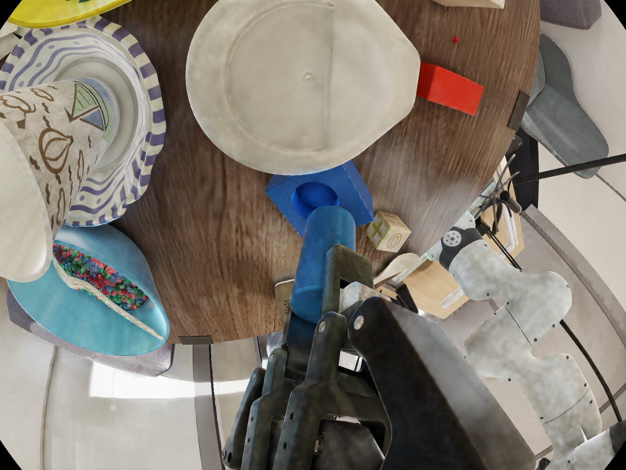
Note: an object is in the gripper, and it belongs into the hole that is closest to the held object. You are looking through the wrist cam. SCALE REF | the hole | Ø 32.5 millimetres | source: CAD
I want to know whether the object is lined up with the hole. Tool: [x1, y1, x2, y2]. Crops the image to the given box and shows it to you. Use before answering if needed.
[240, 130, 390, 280]
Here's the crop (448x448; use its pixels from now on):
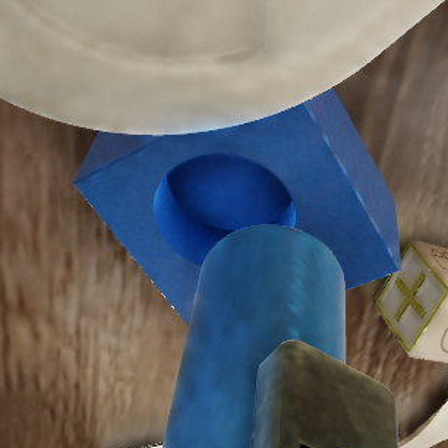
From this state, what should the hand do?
Tilt the object's tail end 2° to the far side, pivoting on its leading end. Shift the object 12.5 mm left and 1.6 mm to the far side. Then guide it straight in.
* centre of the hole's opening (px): (223, 215)
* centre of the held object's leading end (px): (272, 283)
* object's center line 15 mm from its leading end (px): (267, 332)
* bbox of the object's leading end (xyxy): [200, 222, 344, 337]
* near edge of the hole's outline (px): (231, 154)
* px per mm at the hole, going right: 4.4
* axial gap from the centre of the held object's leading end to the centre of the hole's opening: 23.0 mm
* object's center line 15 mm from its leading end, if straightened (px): (266, 334)
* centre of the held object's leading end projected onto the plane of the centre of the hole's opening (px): (278, 218)
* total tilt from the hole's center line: 2°
